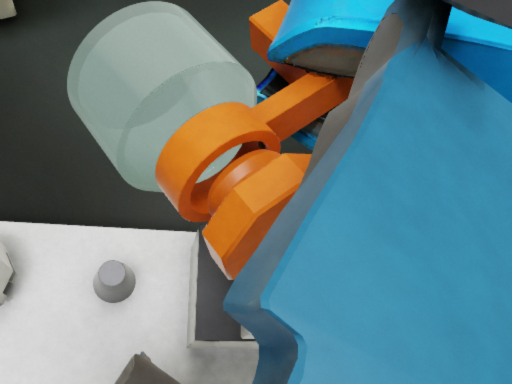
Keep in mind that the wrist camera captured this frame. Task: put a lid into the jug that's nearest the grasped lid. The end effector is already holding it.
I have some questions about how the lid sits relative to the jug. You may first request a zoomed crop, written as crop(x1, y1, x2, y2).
crop(160, 110, 320, 270)
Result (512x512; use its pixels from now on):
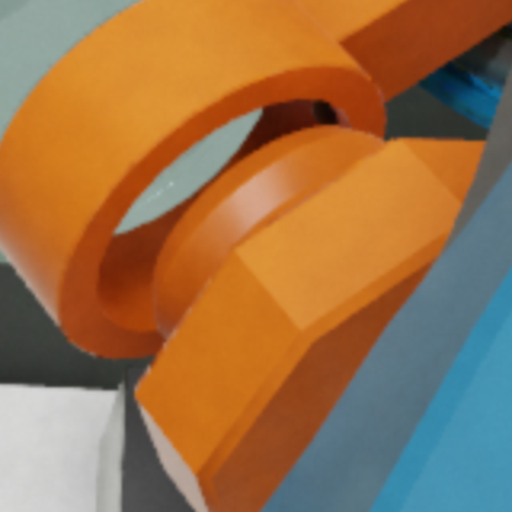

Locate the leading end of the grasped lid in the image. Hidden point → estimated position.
(263, 226)

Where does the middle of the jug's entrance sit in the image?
(230, 219)

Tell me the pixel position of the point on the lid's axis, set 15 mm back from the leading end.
(350, 329)

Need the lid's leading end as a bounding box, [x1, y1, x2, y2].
[145, 119, 374, 325]

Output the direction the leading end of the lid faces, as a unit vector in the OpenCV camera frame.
[-0.59, -0.69, 0.43]

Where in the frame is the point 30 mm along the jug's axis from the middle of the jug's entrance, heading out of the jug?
(415, 437)

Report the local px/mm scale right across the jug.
10.0

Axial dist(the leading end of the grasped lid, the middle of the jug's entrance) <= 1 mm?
Yes

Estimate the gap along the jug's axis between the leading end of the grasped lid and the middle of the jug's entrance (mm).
0.6 mm

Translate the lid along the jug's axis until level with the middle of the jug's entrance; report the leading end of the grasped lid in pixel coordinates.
(259, 222)

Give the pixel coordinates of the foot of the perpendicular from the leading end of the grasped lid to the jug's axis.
(233, 223)

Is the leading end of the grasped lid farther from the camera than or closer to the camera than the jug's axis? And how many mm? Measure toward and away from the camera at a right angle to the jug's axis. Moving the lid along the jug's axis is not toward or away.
Farther, 4.7 mm
